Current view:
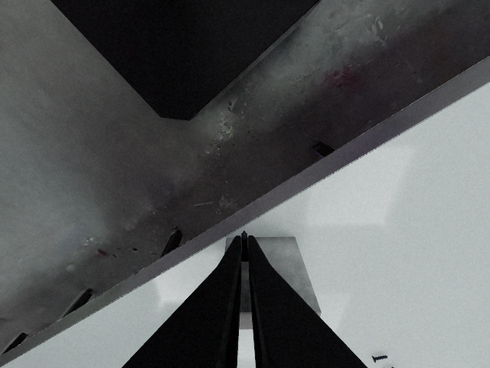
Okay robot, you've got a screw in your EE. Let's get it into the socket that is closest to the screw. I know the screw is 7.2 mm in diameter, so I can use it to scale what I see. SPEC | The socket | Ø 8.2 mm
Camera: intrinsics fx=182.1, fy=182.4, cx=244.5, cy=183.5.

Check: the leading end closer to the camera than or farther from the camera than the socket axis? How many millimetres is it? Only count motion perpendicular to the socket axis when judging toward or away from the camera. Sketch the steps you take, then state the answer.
Leading end at [244, 257], socket at [250, 284]
Gap along the axis ≈ 19.7 mm
Pushed straight in, it lands at [245, 279]
Its miss has a component of 5.4 px farther from the camera
Scale that way ≈ 1.48 px/mm
Offset = 5.4 / 1.48 = 3.6 mm
=> 3.6 mm farther

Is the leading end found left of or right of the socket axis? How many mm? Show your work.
Leading end at [244, 257], socket at [250, 284]
Gap along the axis ≈ 19.7 mm
Pushed straight in, it lands at [245, 279]
Its miss has a component of 4.7 px left
Scale that way ≈ 1.59 px/mm
Offset = 4.7 / 1.59 = 3.0 mm
=> 3.0 mm left

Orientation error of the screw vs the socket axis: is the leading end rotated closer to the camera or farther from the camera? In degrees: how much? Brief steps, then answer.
If it were straight, the screw would be seen about 42° from end-on
It's seen about 47° from end-on
Its tail end leans 47 - 42 = 5° farther from the camera, so its leading end points closer to the camera
=> 5 deg closer

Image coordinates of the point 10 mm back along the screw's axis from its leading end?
[244, 243]

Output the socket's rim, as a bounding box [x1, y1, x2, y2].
[243, 278, 256, 291]

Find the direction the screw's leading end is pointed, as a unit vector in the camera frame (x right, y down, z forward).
[0.02, 0.93, 0.36]

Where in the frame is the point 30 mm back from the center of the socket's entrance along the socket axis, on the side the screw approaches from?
[250, 249]

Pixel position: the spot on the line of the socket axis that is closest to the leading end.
[250, 262]

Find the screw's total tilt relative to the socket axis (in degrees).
6
